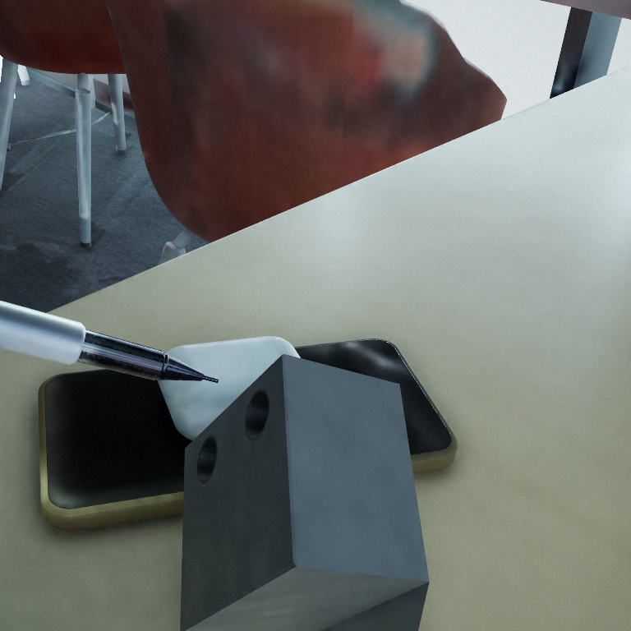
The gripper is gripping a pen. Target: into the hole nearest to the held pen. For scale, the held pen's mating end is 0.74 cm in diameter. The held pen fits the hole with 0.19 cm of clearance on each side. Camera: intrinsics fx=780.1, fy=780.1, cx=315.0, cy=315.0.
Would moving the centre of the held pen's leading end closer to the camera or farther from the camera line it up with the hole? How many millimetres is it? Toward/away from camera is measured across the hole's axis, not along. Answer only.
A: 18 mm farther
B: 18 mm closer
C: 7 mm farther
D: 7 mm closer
D

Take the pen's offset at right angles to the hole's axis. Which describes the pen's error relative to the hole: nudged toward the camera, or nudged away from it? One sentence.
It's nudged away from the camera.

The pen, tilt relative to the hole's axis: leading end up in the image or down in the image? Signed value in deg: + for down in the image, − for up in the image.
1
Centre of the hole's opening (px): x=256, y=414
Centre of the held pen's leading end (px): x=217, y=380
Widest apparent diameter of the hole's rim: 48 px
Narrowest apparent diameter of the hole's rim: 20 px
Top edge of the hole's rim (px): x=262, y=391
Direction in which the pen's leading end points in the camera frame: [0.83, 0.27, 0.48]
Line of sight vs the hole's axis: 64°
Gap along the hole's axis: 9 mm
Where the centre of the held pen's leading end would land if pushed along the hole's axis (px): x=250, y=388
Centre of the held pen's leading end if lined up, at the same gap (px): x=223, y=407
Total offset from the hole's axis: 9 mm
